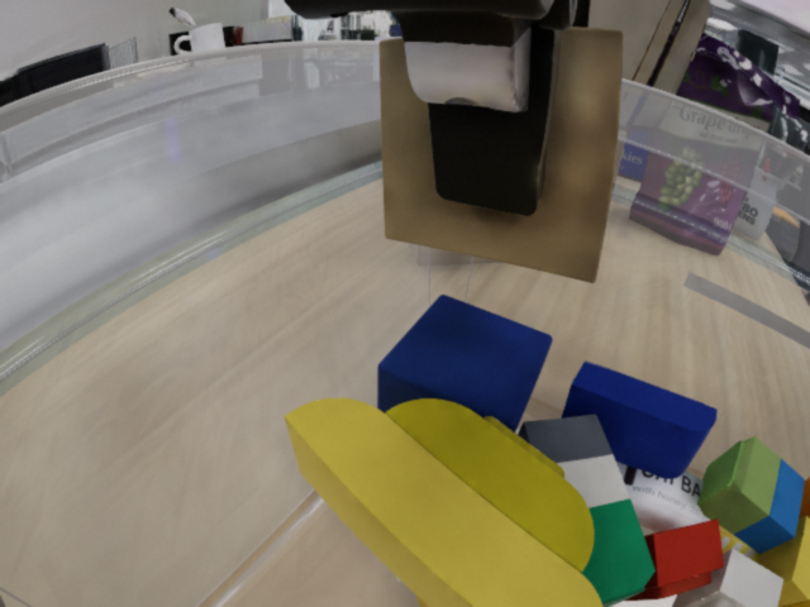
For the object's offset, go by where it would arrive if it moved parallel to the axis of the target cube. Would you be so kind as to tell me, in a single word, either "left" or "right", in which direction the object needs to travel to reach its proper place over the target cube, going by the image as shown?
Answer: left

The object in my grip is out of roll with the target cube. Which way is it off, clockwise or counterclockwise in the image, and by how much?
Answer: Clockwise, by 4°.

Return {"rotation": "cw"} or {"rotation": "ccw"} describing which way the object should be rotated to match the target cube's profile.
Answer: {"rotation": "ccw"}

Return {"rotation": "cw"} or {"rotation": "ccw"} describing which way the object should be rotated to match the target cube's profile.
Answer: {"rotation": "ccw"}

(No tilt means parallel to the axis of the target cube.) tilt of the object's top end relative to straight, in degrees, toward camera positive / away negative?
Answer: -6°

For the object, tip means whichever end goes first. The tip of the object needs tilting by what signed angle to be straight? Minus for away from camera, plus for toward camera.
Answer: -6°

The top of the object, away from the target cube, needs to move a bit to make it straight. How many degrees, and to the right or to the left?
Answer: 8° to the right

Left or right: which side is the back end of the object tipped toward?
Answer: Left

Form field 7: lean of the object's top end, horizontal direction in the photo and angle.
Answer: Left, 8°
